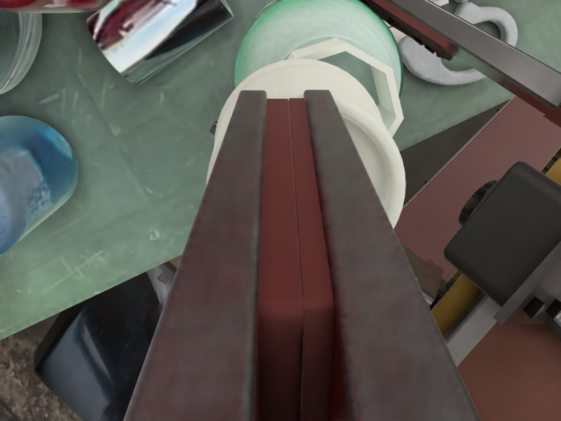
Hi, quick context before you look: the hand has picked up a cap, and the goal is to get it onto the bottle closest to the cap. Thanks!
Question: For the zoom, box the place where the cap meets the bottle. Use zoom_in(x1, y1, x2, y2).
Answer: zoom_in(140, 0, 470, 330)
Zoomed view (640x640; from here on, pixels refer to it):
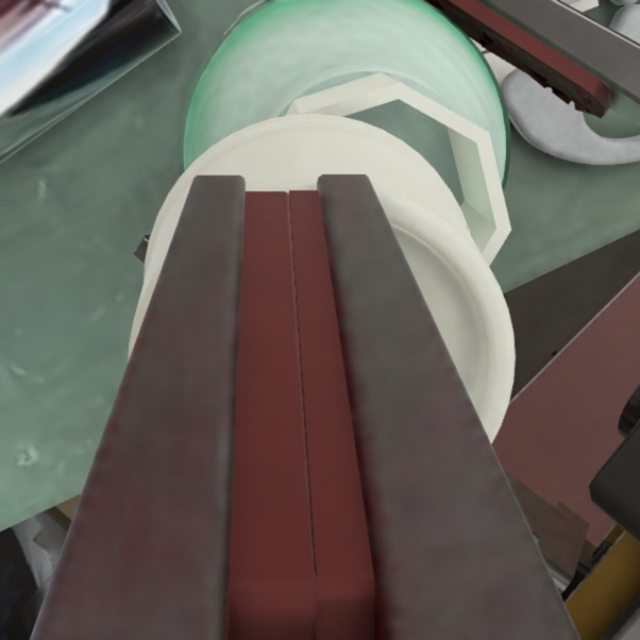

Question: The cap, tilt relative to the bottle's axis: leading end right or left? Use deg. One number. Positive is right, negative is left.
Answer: +1

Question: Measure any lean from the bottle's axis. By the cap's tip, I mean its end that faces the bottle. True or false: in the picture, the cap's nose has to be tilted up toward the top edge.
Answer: False

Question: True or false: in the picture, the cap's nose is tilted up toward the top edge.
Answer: True

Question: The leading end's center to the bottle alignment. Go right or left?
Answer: right

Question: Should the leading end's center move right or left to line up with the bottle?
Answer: right

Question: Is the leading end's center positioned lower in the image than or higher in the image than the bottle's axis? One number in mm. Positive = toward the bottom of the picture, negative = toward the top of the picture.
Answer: +4.8
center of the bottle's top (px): (383, 218)
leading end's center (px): (308, 275)
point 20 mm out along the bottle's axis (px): (412, 264)
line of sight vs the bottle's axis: 13°

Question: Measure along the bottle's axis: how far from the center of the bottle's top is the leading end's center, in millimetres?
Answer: Can't tell exactly from nearly end-on: roughly 0 to 12 mm. A side view would settle it.
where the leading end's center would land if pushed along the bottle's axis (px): (306, 266)
